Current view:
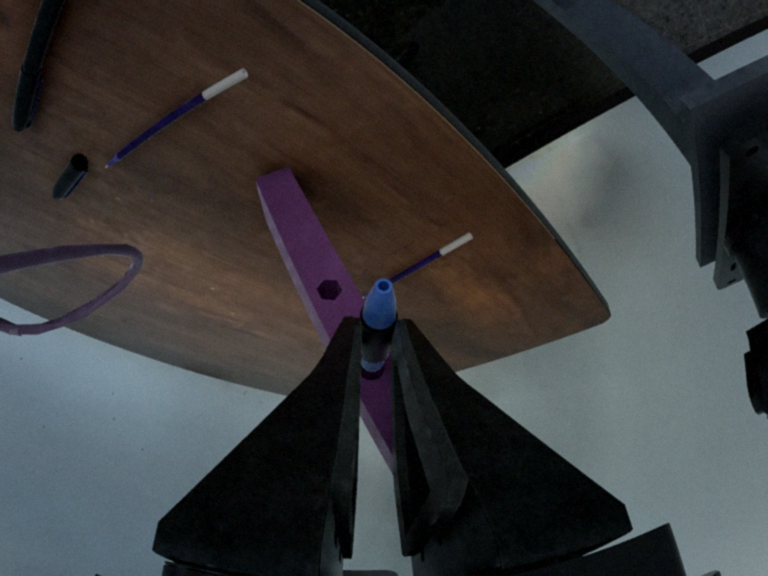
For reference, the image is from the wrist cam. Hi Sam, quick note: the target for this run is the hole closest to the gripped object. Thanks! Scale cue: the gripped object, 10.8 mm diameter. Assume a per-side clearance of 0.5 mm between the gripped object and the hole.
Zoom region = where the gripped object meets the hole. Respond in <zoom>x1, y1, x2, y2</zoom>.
<zoom>320, 310, 420, 410</zoom>
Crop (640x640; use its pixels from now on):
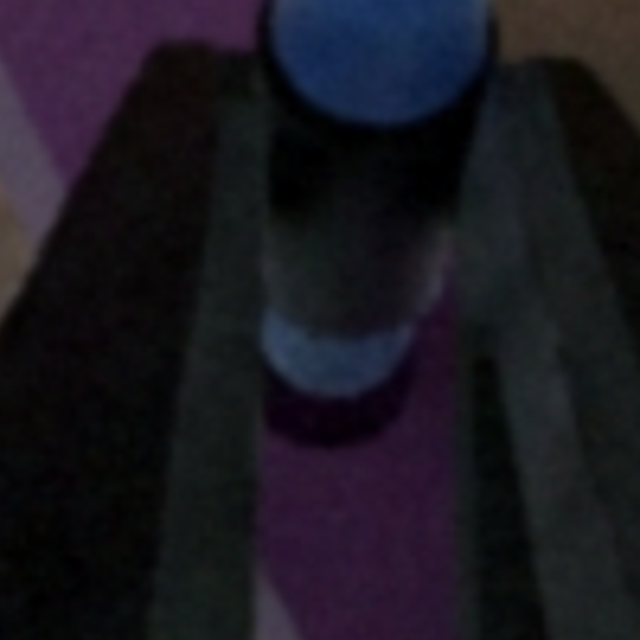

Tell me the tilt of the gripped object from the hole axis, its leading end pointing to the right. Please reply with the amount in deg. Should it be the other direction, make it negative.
-0.4
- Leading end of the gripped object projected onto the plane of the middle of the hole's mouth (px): (325, 390)
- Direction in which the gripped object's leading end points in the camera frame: [-0.08, 0.51, 0.86]
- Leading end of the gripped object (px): (333, 326)
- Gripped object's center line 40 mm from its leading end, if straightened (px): (373, 23)
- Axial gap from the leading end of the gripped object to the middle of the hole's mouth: 0.0129 m
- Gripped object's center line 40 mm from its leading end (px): (381, 16)
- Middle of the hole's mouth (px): (325, 360)

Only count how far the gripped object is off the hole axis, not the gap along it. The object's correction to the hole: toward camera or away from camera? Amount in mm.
Away from camera, 2.0 mm.

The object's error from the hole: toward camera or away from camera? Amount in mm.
Toward camera, 2.0 mm.
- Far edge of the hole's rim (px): (336, 274)

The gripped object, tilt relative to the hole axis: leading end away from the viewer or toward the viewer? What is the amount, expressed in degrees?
Toward, 0.6°
